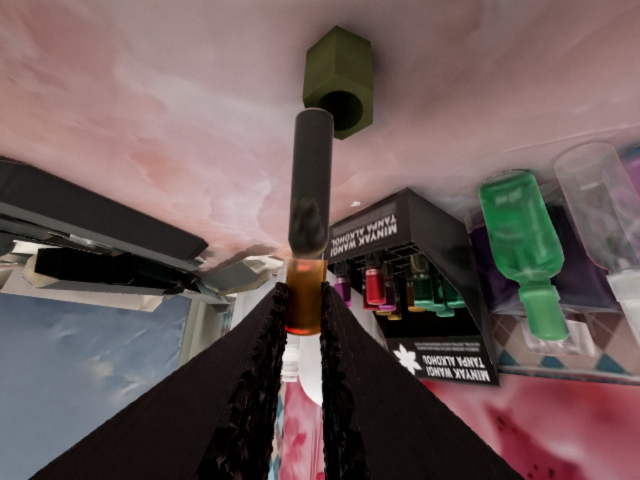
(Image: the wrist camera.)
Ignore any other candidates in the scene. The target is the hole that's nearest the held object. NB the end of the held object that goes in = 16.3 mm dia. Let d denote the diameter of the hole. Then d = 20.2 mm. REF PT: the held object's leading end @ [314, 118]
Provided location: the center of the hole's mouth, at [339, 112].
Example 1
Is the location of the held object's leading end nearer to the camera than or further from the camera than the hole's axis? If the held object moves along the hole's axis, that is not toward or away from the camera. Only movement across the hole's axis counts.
nearer
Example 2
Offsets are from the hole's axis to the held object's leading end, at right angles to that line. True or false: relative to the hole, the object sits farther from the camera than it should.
False
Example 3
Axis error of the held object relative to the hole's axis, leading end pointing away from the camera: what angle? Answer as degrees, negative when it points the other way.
-19
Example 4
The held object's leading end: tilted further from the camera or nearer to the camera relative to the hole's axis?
nearer
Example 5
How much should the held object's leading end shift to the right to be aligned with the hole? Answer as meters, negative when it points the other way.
+0.0102
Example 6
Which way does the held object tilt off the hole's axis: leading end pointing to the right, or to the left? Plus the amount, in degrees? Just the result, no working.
1° right
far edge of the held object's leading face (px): [315, 127]
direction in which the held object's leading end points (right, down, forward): [0.05, -1.00, 0.06]
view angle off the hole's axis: 41°
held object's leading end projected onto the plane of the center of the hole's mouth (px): [315, 109]
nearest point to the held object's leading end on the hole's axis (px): [338, 120]
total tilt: 19°
